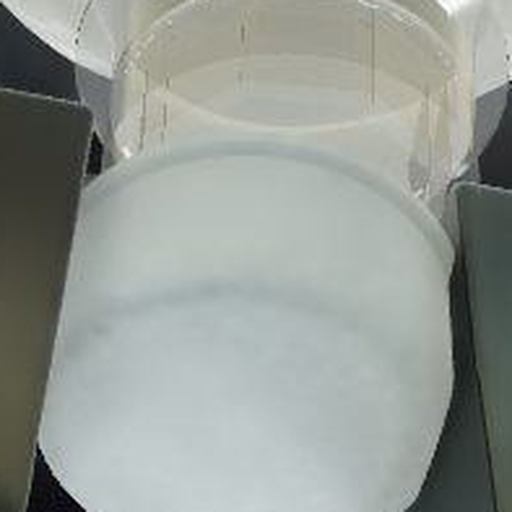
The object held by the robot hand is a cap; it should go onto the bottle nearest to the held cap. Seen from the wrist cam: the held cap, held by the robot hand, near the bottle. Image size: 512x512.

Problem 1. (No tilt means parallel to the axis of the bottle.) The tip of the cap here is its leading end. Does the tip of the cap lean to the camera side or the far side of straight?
It leans to the far side, by 11°.

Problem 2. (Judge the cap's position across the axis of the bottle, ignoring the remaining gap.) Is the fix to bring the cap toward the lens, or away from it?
Toward the lens, 6.7 mm.

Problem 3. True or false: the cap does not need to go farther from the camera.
True

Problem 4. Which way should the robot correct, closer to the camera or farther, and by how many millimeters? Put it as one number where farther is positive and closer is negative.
-6.7 mm

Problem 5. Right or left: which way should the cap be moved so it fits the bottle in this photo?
right

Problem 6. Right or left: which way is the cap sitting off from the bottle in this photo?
left

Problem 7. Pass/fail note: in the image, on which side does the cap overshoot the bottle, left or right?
Left
